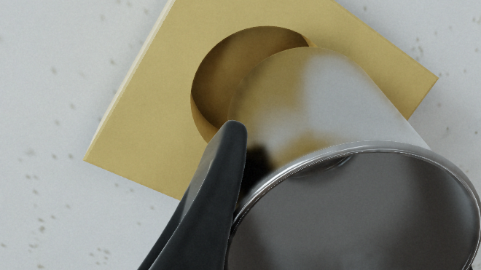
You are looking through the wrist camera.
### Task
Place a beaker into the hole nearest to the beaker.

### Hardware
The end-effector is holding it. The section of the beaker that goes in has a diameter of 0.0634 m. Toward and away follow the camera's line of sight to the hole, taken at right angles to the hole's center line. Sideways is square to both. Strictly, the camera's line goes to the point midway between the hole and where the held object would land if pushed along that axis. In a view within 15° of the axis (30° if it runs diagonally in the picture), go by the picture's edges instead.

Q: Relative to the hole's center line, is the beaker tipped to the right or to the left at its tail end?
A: left

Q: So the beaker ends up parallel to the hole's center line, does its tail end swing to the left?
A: no

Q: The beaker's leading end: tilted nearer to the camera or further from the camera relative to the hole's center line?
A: nearer

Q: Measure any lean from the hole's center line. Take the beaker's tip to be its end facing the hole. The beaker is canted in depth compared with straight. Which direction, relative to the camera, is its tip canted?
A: Toward the camera

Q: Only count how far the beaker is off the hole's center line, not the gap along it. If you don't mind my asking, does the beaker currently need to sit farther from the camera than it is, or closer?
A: closer

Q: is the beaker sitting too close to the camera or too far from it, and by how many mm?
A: too far from the camera, 9.2 mm

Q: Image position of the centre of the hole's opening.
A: (265, 100)

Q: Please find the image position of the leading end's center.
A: (302, 116)

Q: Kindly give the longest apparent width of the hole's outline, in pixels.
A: 147 px

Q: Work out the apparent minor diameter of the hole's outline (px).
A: 137 px

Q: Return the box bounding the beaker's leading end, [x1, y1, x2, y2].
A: [229, 46, 373, 175]

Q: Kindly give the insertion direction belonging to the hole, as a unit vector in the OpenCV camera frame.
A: [-0.23, -0.39, 0.89]

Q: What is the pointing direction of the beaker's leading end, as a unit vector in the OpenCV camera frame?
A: [-0.15, -0.49, 0.86]

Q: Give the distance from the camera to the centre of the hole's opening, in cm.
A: 18.7 cm

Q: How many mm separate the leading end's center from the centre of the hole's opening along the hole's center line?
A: 14.1 mm

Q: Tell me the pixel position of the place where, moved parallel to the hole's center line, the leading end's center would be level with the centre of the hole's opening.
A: (295, 105)

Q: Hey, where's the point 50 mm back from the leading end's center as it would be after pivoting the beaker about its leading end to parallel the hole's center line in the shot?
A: (342, 173)

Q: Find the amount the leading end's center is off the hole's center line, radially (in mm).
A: 13.5 mm
